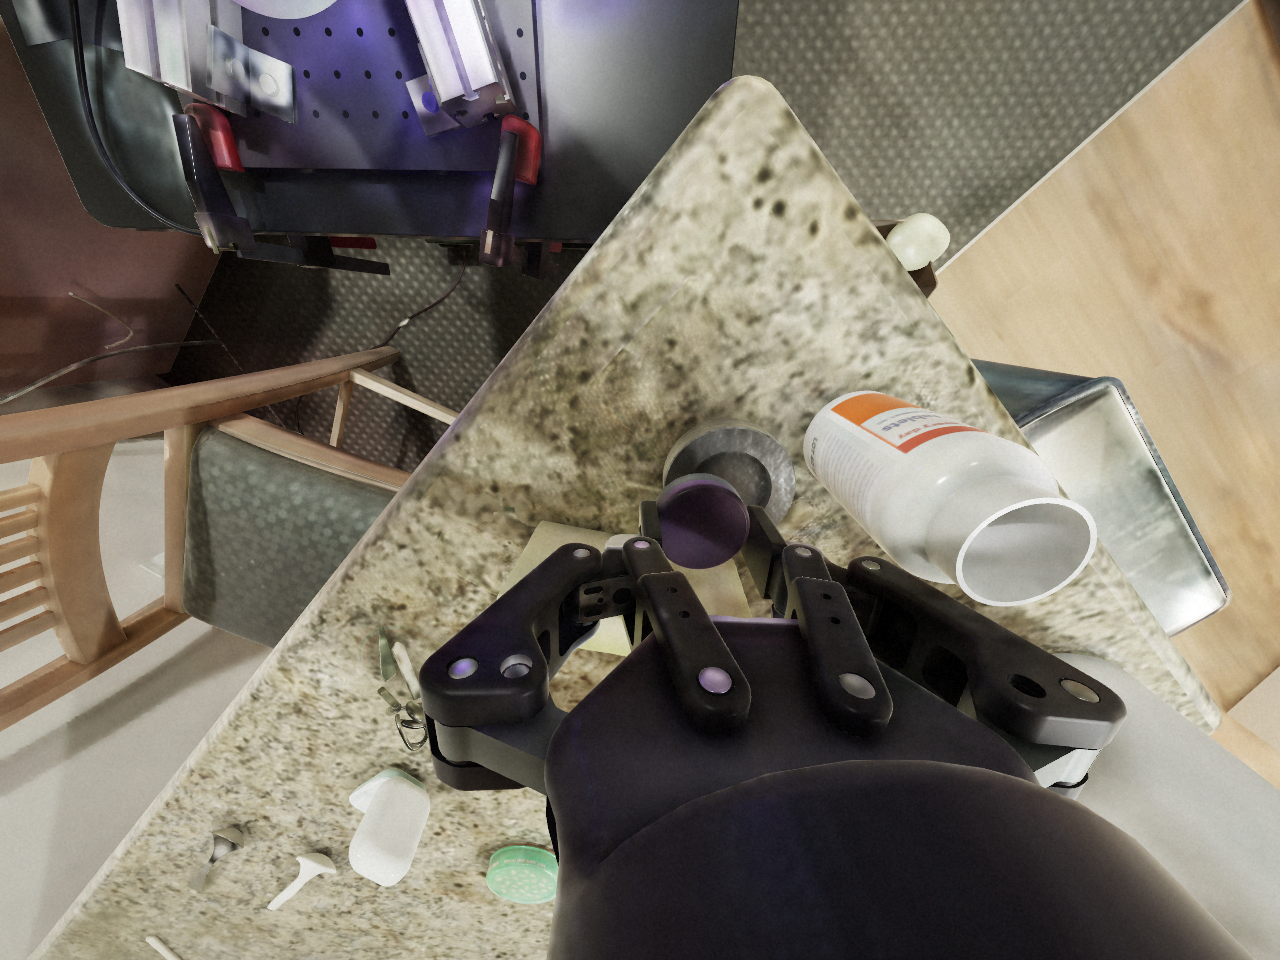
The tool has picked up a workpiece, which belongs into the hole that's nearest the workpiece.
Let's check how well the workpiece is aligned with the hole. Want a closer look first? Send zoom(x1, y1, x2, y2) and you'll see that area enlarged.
zoom(560, 310, 850, 600)
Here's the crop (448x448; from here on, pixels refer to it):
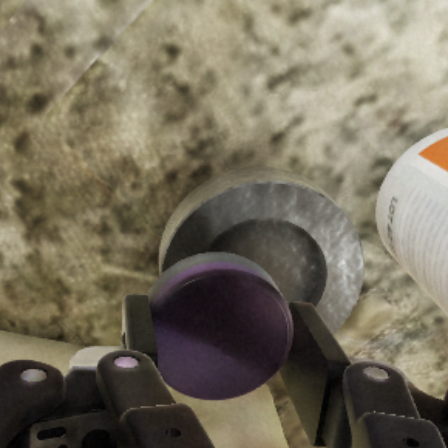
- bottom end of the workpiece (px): (211, 316)
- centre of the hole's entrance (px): (261, 279)
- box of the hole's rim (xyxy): [196, 218, 327, 335]
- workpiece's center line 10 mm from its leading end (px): (217, 333)
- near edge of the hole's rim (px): (245, 221)
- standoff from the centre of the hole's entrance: 25.0 mm
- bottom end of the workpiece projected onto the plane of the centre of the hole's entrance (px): (204, 279)

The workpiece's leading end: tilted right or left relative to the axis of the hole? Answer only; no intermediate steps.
left
